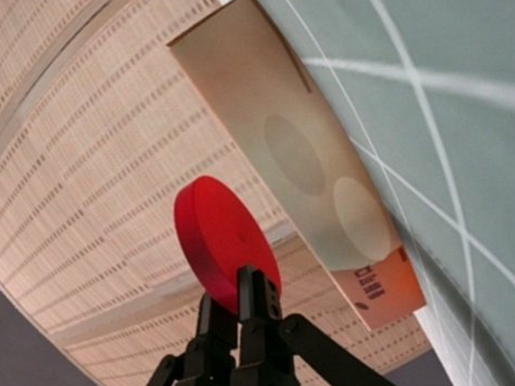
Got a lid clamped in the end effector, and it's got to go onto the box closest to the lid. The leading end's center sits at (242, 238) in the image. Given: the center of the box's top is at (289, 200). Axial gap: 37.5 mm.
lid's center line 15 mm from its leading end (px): (224, 248)
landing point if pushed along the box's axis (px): (292, 209)
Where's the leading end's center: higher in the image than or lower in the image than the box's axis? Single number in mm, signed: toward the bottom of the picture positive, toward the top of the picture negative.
6
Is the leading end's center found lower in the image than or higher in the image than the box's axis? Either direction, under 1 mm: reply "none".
lower
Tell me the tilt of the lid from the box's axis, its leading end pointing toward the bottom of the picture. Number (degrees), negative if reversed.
0
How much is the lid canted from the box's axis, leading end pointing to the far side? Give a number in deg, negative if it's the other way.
0
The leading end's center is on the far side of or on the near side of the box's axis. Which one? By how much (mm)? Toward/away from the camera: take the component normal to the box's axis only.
Hard to tell from this view: somewhere between 30 mm to the near side and 7 mm to the near side. I'd look again from closer, or from another side.
